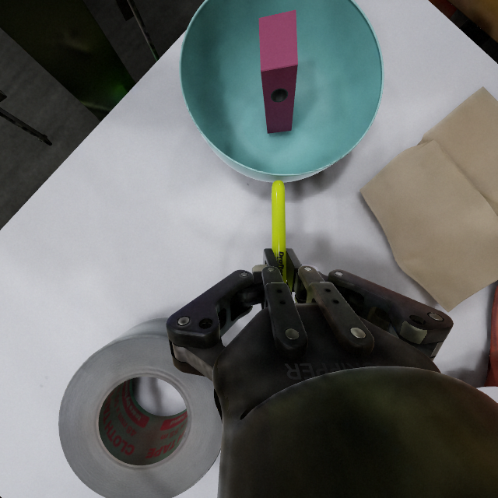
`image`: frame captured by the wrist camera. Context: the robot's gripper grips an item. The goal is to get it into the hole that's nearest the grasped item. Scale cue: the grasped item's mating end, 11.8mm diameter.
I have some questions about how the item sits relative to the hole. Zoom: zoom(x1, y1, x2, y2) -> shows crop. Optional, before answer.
zoom(160, 40, 380, 260)
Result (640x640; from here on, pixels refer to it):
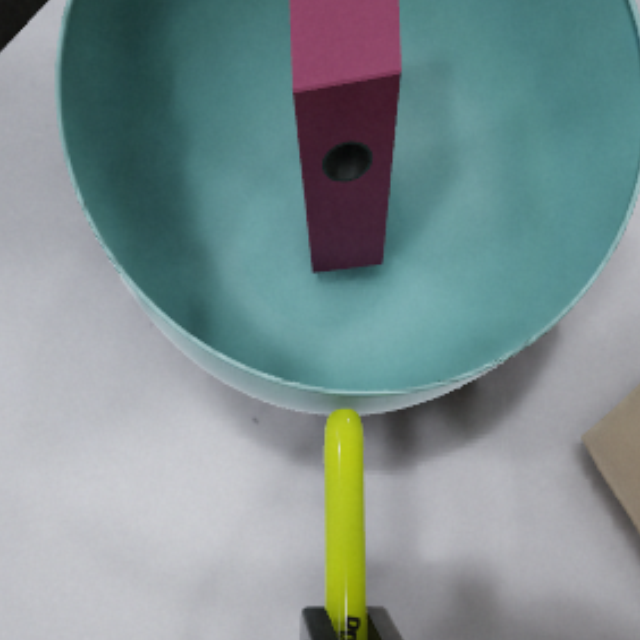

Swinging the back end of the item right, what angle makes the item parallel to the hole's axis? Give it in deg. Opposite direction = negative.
1

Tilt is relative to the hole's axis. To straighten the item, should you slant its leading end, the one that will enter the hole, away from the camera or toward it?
toward
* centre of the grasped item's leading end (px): [343, 412]
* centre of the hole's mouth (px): [347, 162]
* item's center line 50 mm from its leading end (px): [346, 578]
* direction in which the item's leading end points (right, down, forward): [-0.01, -1.00, 0.05]
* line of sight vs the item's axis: 68°
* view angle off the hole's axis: 51°
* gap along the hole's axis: 75.8 mm
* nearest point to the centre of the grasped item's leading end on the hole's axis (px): [355, 412]
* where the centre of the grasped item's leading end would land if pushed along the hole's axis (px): [334, 163]
